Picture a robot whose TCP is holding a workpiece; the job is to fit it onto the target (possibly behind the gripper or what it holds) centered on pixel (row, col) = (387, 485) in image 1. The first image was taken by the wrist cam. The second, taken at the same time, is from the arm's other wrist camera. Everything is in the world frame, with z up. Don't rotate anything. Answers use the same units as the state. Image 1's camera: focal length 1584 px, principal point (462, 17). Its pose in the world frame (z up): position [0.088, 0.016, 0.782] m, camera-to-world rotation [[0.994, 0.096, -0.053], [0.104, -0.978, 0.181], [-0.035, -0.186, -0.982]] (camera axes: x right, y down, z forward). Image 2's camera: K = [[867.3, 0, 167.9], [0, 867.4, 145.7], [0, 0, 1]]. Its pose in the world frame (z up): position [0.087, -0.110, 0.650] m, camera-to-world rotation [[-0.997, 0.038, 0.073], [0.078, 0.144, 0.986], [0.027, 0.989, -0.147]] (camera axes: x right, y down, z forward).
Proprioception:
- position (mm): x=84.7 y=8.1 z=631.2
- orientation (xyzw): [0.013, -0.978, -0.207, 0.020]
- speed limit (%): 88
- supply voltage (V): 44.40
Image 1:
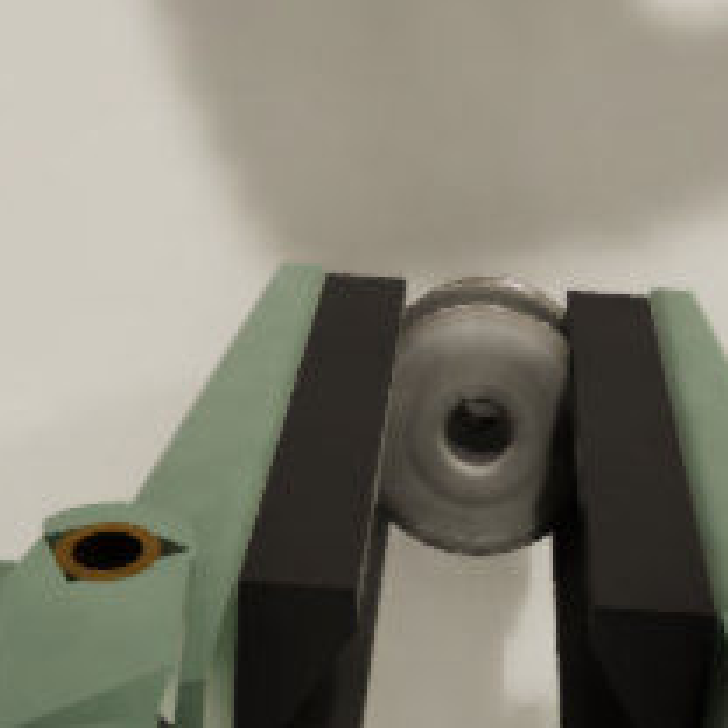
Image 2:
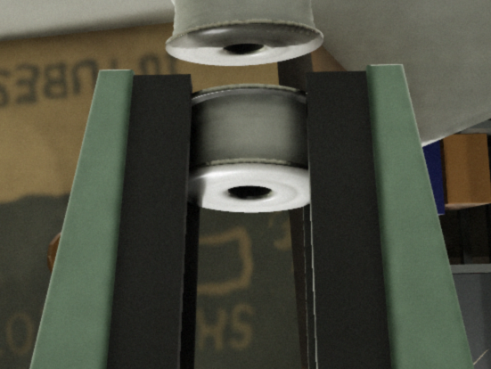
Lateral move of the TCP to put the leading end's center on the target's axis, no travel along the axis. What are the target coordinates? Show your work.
Now at x=84.7 y=8.1 z=631.2
Move by x=0.4 y=0.6 z=0.0
x: 84.7 + 0.4 = 85.1
y: 8.1 + 0.6 = 8.7
z: 631.2 + 0.0 = 631.2
Answer: x=85.1 y=8.7 z=631.2
